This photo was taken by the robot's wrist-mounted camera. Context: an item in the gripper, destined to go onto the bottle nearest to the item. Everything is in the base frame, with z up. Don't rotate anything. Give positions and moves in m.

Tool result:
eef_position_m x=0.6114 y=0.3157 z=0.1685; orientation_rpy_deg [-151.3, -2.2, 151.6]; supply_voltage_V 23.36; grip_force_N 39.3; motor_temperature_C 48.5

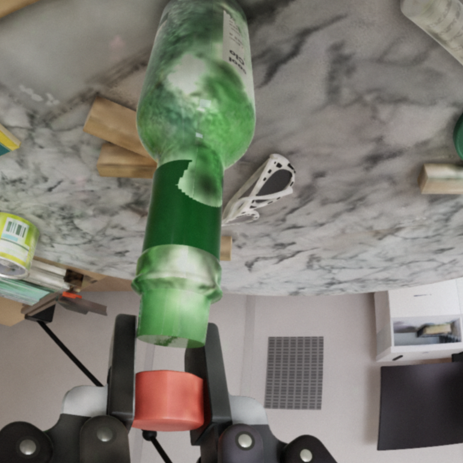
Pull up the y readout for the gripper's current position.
0.3157 m
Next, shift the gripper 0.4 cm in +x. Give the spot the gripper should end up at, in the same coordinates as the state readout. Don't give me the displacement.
x=0.6154 y=0.3157 z=0.1685
